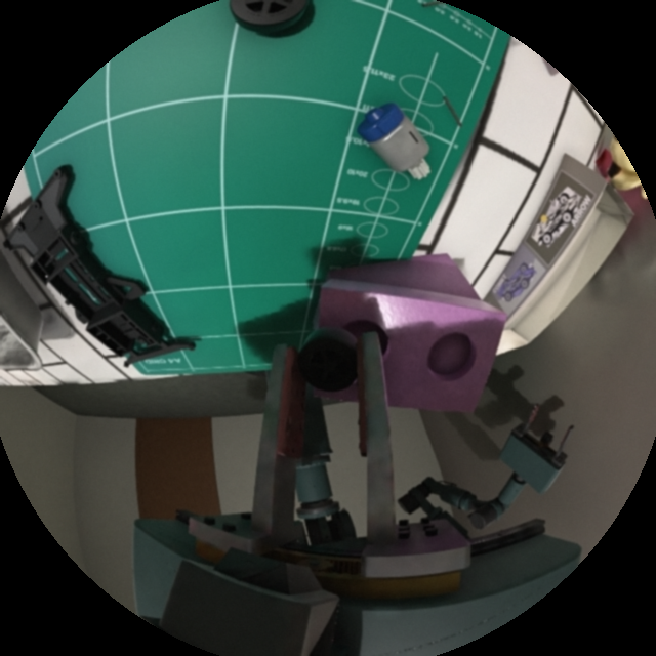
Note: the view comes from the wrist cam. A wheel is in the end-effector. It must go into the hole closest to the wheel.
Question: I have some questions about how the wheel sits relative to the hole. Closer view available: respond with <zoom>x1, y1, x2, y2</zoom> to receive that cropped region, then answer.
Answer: <zoom>260, 270, 440, 450</zoom>
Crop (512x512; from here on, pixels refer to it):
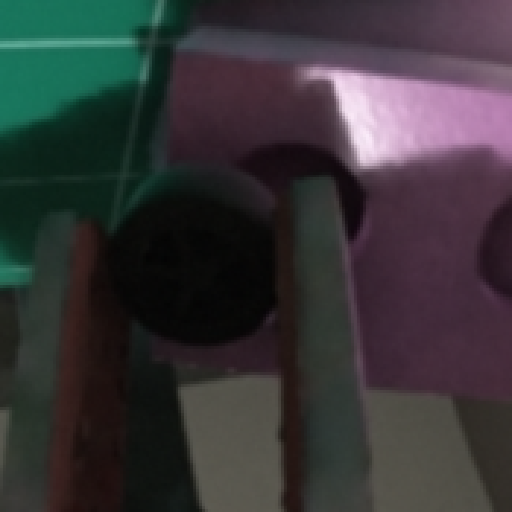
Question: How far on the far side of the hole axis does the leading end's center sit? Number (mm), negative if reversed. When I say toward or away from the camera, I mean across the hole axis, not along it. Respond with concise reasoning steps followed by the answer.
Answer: Leading end at (207, 237), hole at (288, 219)
Gap along the axis ≈ 14.6 mm
Pushed straight in, it lands at (219, 200)
Its miss has a component of 5.1 px closer to the camera
Scale that way ≈ 5.63 px/mm
Offset = 5.1 / 5.63 = 0.9 mm
Answer: -0.9
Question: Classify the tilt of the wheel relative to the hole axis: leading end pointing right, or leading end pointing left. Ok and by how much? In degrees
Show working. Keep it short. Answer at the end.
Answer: Leading end at (207, 237)
10 mm back along its center line: (195, 272)
If it were straight, that would be at (196, 268)
The difference has a component of 0.6 px left
At about 7.65 px/mm, that's 0.6 / 7.65 = 0.1 mm
Its rear end leans asin(0.1 / 10) = 1° that way, so its leading end points right
Answer: 1° right
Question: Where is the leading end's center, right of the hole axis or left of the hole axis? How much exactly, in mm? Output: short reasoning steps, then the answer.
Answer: Leading end at (207, 237), hole at (288, 219)
Gap along the axis ≈ 14.6 mm
Pushed straight in, it lands at (219, 200)
Its miss has a component of 71.3 px left
Scale that way ≈ 6.12 px/mm
Offset = 71.3 / 6.12 = 11.7 mm
Answer: 11.7 mm left
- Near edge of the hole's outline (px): (305, 143)
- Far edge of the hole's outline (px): (272, 288)
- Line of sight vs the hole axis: 23°
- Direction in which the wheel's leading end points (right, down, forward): [0.18, -0.37, 0.91]
